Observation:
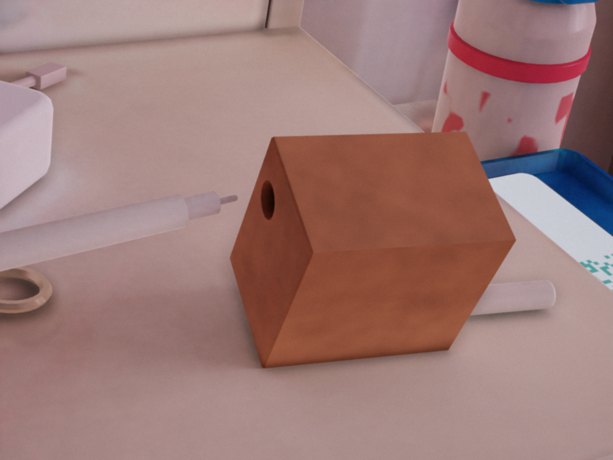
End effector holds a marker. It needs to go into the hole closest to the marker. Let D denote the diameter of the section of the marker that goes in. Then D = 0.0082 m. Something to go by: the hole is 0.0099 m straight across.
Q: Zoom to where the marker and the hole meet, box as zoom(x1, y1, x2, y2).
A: zoom(110, 100, 310, 300)
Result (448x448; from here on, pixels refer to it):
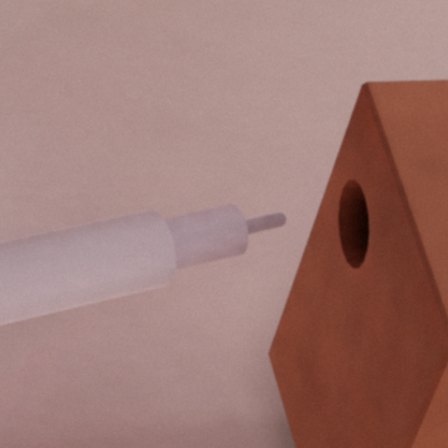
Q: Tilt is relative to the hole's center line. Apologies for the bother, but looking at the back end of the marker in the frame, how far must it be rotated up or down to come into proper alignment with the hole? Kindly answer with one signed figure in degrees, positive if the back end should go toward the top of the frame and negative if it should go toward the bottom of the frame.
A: +9°
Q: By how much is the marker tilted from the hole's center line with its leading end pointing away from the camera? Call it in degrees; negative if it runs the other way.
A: 12
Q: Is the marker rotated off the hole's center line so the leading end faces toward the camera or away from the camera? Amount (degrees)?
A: away, 12 degrees
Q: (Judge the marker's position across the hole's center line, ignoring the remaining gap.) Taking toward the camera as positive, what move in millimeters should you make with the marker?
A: -4.9 mm
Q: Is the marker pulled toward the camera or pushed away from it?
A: pulled
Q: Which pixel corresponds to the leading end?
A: (285, 217)
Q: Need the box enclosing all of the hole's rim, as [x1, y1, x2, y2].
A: [338, 179, 369, 268]
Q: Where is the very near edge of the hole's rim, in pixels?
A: (369, 223)
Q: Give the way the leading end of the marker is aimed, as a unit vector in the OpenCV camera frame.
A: [0.82, -0.21, 0.54]
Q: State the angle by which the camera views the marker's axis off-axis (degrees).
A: 60 degrees
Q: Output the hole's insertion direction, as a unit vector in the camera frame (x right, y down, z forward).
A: [0.93, -0.05, 0.37]
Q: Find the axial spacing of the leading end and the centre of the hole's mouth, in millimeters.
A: 9.5 mm
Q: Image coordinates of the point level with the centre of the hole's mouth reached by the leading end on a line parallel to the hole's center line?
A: (368, 214)
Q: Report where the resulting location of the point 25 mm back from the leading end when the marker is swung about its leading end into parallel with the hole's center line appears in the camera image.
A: (55, 228)
